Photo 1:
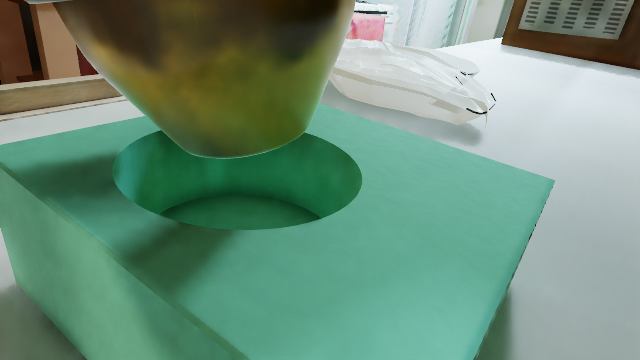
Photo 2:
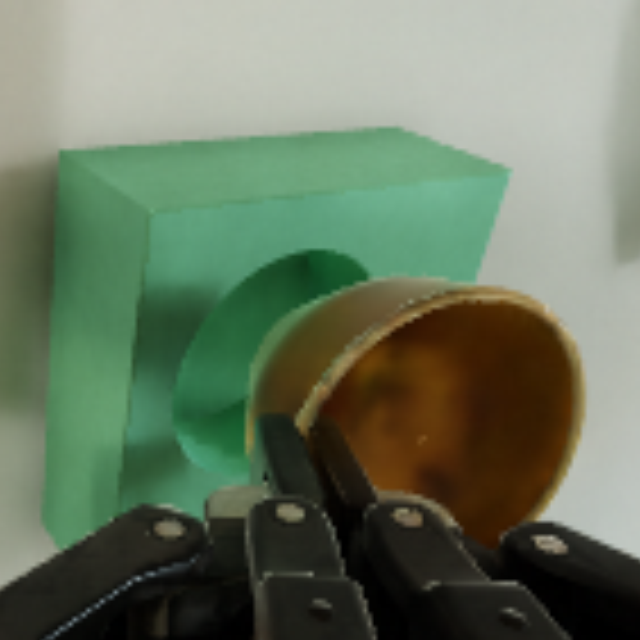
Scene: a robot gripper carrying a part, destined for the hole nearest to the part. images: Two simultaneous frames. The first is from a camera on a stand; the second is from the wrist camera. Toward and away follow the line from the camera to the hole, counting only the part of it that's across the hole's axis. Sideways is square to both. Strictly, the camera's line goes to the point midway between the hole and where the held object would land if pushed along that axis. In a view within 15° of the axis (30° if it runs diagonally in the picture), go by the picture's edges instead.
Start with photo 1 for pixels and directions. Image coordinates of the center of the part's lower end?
[246, 131]

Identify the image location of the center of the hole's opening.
[245, 161]

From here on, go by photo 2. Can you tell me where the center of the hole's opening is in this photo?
[281, 369]

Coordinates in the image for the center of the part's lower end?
[312, 368]

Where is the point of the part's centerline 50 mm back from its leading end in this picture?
[440, 456]

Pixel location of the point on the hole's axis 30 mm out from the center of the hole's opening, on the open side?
[359, 429]

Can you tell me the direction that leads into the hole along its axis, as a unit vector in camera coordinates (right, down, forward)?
[-0.47, -0.50, 0.73]

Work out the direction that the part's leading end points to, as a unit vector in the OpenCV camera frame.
[-0.32, -0.39, 0.86]

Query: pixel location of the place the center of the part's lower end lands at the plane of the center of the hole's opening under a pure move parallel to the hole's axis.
[294, 355]

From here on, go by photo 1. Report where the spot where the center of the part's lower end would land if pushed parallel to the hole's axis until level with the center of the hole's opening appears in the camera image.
[245, 154]

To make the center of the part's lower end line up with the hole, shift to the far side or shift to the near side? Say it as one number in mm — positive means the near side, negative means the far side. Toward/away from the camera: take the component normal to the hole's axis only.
5.2

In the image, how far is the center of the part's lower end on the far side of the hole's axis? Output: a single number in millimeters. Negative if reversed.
5.2

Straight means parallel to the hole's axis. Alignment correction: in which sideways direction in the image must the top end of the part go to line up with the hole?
Right

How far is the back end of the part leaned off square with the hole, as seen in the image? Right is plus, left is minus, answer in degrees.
-13°

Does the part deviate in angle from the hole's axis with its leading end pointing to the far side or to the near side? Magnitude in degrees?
far side, 1°
